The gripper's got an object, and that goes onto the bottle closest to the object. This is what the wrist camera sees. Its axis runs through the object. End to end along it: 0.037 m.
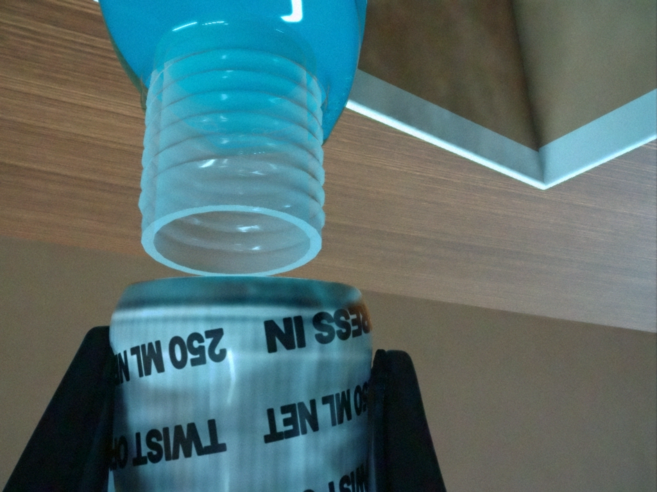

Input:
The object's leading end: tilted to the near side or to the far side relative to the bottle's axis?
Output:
near side
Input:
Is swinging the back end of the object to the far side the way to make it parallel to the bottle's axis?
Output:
no
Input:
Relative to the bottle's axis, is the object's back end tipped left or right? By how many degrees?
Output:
0.4° left
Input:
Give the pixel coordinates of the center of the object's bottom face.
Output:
[244, 288]
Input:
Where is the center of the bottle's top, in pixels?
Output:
[232, 245]
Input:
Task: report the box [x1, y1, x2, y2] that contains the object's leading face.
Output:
[119, 274, 364, 299]
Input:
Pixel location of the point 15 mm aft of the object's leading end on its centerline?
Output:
[242, 406]
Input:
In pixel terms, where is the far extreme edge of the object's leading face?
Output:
[243, 299]
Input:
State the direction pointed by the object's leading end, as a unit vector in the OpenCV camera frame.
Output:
[0.00, -0.99, 0.16]
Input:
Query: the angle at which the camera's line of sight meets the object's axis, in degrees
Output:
84.2
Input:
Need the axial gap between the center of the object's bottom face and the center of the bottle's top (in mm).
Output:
6
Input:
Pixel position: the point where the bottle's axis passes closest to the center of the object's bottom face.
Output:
[232, 287]
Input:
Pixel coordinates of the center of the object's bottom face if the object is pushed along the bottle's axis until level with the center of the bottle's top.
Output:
[244, 246]
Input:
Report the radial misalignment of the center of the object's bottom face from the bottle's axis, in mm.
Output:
2
